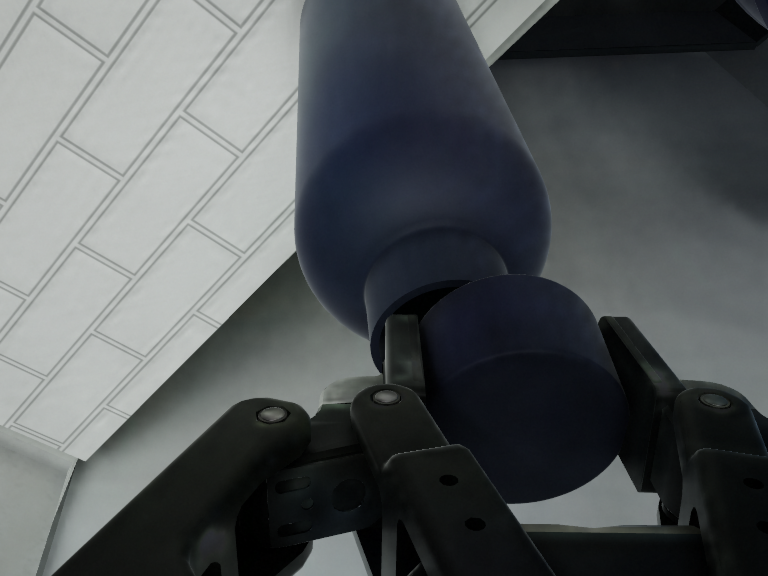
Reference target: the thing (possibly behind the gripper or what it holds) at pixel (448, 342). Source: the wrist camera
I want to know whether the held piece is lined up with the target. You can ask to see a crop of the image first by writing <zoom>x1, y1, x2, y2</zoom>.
<zoom>290, 140, 700, 550</zoom>
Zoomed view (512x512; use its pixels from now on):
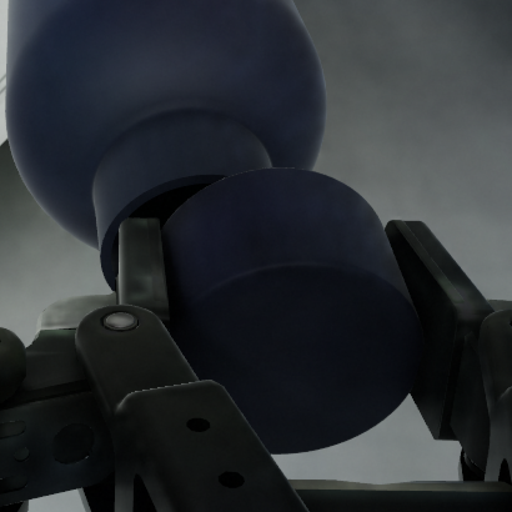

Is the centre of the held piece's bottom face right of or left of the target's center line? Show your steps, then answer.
Leading end at (267, 263), target at (197, 252)
Gap along the axis ≈ 7.0 mm
Pushed straight on, it lands at (259, 238)
Its miss has a component of 64.1 px right
Scale that way ≈ 5.36 px/mm
Offset = 64.1 / 5.36 = 12.0 mm
So: right

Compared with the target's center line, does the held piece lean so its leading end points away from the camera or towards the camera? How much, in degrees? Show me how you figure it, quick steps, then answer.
If it were straight, the held piece would be seen about 45° from end-on
It's seen about 40° from end-on
Its tail end leans 45 - 40 = 5° towards the camera, so its leading end points away from the camera
So: 5 degrees away

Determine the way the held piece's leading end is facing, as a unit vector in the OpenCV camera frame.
[0.00, -0.56, 0.83]

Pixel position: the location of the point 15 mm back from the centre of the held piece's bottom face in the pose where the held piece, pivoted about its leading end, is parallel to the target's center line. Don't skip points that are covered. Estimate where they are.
(285, 323)
